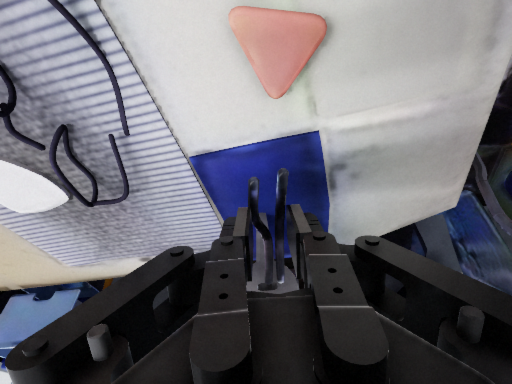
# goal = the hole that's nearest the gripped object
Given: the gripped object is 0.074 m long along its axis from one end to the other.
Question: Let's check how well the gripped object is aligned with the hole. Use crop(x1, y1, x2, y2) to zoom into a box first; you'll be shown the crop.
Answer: crop(230, 210, 330, 310)
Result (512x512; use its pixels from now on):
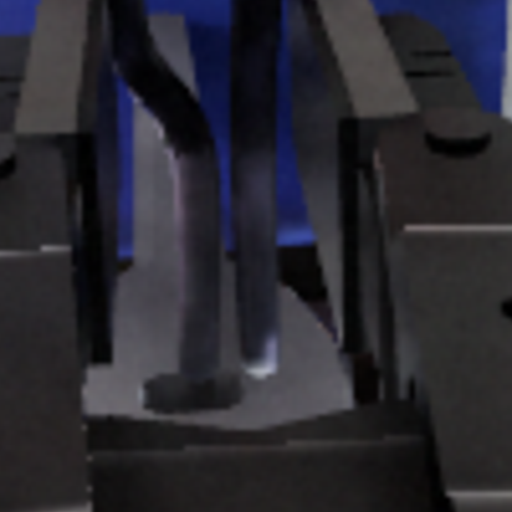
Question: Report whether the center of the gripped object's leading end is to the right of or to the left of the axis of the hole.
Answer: Right
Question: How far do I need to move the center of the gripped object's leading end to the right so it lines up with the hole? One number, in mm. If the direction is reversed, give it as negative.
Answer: -4.3
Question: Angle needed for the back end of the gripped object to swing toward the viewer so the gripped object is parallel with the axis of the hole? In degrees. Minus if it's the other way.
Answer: 20
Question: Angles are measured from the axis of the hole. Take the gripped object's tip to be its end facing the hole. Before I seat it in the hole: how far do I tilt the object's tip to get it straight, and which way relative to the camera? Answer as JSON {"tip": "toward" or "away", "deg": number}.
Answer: {"tip": "away", "deg": 20}
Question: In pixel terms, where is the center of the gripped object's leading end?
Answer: x=228, y=374
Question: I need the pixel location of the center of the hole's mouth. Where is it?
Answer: x=192, y=391
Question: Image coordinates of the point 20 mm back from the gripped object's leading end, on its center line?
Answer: x=229, y=239
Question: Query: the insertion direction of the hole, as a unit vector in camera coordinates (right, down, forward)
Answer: [0.04, 0.68, 0.73]
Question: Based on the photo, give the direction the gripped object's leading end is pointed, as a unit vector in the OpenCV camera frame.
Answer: [0.03, 0.90, 0.45]
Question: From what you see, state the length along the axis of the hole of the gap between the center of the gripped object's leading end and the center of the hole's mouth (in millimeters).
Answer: 4.7
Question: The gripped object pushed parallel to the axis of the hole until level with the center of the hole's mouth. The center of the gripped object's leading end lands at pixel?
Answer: x=228, y=392
